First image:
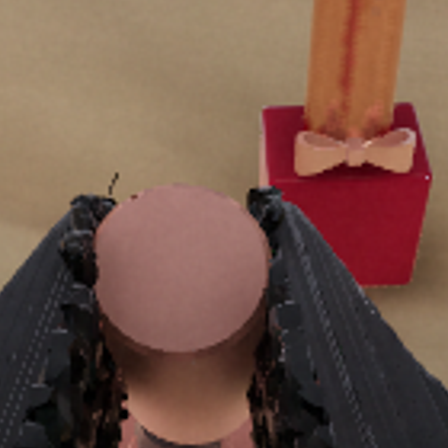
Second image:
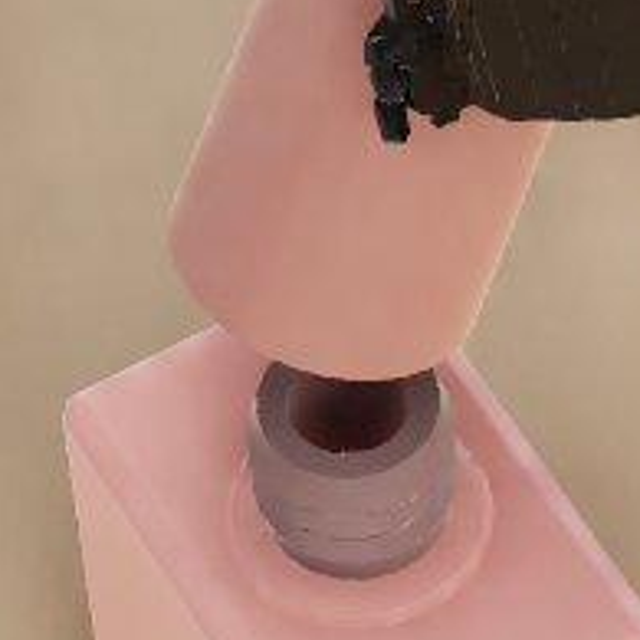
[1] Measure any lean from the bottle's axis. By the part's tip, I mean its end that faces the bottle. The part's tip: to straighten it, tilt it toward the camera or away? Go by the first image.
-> Toward, by 22°.
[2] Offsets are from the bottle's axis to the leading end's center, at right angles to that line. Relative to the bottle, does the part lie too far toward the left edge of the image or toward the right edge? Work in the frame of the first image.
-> It lies too far toward the right edge.
